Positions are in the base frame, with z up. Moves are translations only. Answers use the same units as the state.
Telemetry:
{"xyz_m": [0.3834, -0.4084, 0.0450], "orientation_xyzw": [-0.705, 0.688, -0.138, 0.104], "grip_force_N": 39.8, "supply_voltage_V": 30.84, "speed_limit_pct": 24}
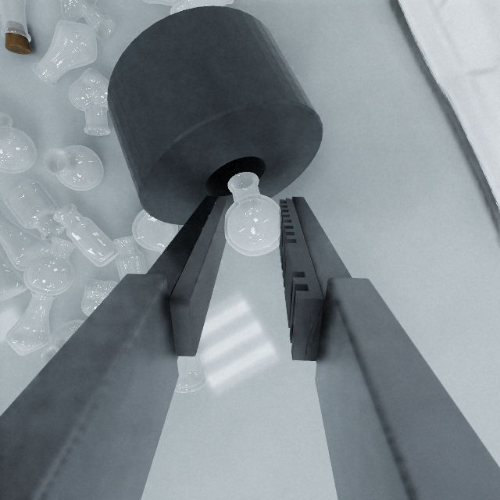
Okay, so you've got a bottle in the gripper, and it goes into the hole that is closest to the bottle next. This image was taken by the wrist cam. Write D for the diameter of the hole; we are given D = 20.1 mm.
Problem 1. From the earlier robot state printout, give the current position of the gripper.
[0.3834, -0.4084, 0.0450]

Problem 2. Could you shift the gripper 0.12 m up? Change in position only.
[0.0000, 0.0000, 0.1200]
